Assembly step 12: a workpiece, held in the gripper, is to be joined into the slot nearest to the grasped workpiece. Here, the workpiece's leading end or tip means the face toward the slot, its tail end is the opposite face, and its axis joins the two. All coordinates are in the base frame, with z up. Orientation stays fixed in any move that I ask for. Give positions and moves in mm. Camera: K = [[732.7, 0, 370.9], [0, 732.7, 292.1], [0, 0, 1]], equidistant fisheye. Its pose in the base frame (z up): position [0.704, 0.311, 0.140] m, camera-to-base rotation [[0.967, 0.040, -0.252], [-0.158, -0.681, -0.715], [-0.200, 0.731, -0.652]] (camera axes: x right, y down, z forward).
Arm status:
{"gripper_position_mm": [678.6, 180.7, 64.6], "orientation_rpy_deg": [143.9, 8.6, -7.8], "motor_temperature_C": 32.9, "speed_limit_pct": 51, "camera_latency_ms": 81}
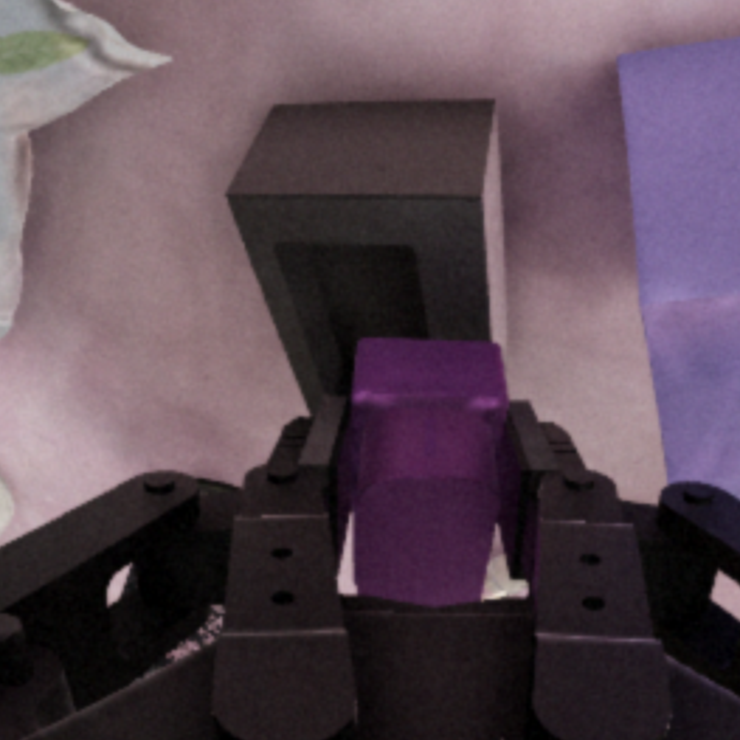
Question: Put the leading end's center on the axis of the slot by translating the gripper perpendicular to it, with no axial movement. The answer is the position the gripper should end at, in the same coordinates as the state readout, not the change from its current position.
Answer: [663.1, 194.1, 64.6]
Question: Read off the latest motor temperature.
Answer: 32.9 C
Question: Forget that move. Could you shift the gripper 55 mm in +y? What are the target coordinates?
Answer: [678.6, 235.7, 64.6]
